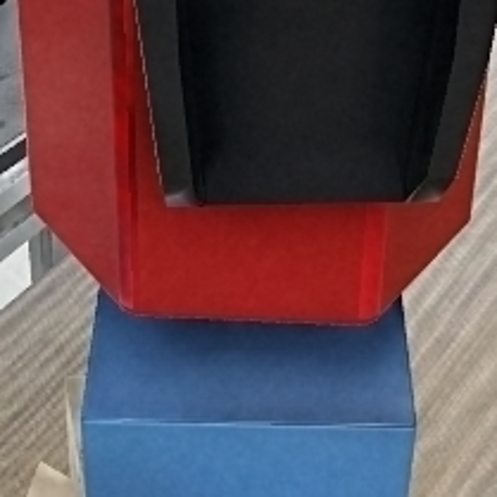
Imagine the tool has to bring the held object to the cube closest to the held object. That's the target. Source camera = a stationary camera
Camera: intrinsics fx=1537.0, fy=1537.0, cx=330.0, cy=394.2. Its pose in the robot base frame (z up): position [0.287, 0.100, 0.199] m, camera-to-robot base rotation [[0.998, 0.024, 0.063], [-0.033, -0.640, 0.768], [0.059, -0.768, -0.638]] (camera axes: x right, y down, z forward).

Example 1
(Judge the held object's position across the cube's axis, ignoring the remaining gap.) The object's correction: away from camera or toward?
Toward the camera.
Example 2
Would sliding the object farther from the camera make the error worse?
Yes
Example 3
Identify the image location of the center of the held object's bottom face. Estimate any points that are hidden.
x=252, y=217
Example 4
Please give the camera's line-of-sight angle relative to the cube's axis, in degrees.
53°
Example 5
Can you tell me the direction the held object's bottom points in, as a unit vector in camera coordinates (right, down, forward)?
[-0.05, 0.80, 0.59]
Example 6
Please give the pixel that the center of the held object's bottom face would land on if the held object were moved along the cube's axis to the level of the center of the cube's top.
x=251, y=248
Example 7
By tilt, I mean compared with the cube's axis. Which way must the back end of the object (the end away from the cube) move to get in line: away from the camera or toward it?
Toward it
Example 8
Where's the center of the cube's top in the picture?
x=251, y=323
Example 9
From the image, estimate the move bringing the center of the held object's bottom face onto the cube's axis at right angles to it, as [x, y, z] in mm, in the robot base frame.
[0.1, -12.8, 0.0]
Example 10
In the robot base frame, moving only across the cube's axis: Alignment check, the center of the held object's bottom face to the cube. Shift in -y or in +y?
-y
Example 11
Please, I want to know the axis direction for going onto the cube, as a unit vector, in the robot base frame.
[0.00, 0.00, -1.00]
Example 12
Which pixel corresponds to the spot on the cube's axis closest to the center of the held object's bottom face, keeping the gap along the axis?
x=252, y=291
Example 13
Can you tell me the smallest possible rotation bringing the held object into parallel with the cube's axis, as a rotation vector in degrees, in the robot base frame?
[3, 0, 0]
